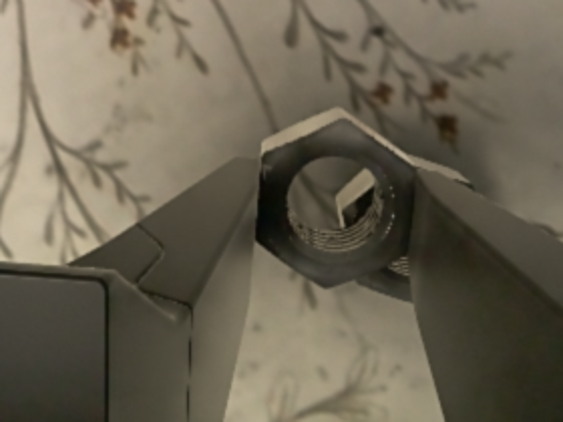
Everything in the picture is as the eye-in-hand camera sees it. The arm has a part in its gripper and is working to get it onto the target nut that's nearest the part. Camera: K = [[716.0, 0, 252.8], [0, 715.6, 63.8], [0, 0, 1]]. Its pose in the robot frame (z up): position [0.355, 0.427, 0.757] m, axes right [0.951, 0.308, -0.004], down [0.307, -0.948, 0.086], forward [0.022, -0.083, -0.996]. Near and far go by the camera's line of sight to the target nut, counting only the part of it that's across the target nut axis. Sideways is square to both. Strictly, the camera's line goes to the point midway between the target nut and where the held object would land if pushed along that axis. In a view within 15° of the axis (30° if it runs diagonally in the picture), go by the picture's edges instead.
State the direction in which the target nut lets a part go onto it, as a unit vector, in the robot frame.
[0.00, 0.00, -1.00]
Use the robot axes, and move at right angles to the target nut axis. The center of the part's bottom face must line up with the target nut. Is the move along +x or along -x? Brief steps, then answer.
Move right ≈ 8.4 mm, along [0.68, 0.73, 0.00]
Move to the far side ≈ 16.3 mm, along [0.73, -0.68, 0.00]
x: 8.4 × 0.68 + 16.3 × 0.73 = 17.6 mm
So: +x
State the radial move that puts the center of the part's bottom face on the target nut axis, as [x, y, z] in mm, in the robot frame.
[17.6, -4.9, 0.0]
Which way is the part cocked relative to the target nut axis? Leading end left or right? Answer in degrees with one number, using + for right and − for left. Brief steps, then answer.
Leading end at [328, 184]
10 mm back along its center line: [334, 203]
If it were straight, that would be at [335, 201]
The difference has a component of 1.6 px left
At about 6.7 px/mm, that's 1.6 / 6.7 = 0.2 mm
Its tail end leans asin(0.2 / 10) = 1° that way, so its leading end points right
So: 1
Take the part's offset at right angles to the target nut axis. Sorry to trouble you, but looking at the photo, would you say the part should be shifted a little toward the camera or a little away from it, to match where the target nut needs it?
away
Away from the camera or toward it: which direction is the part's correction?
Away from the camera.
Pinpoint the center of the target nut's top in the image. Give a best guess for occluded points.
[415, 236]
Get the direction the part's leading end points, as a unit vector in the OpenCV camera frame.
[0.02, -0.10, 0.99]
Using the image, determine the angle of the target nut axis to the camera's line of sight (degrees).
22
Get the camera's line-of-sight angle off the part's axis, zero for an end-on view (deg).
16
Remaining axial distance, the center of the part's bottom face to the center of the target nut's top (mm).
4.4 mm
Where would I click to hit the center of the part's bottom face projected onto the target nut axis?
[421, 245]
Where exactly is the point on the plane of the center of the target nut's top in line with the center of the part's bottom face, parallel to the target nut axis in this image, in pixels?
[326, 178]
